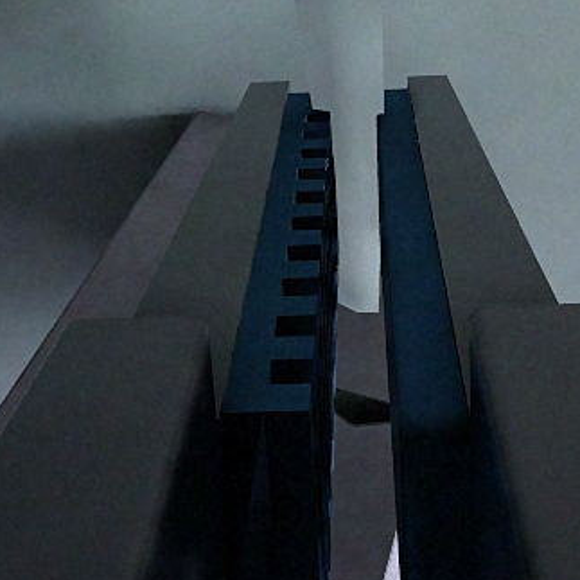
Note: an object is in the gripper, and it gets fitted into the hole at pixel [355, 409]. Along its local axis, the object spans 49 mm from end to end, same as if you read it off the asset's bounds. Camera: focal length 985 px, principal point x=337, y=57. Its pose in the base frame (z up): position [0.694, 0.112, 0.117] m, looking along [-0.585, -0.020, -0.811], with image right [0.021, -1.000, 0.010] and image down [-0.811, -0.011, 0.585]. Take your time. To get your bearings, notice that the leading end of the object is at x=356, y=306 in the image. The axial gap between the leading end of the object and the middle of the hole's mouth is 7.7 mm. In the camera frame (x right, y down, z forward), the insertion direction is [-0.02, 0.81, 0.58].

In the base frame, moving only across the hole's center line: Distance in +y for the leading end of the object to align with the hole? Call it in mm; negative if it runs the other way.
0
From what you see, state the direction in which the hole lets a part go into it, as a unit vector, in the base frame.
[-1.00, 0.00, 0.00]
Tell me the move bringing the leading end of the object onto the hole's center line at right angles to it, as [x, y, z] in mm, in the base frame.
[0.0, 0.1, 7.6]
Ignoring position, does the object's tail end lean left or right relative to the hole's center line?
left
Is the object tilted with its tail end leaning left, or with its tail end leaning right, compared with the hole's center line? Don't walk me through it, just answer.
left
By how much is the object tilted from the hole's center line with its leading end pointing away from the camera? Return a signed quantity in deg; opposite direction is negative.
13
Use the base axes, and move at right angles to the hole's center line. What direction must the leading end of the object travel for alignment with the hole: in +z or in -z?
+z
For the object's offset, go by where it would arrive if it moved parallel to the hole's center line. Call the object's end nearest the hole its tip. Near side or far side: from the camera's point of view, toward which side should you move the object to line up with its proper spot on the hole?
Near side
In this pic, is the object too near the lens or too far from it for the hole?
Too far
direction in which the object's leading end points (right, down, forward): [0.05, 0.66, 0.75]
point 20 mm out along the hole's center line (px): x=362, y=283
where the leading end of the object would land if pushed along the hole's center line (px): x=354, y=350
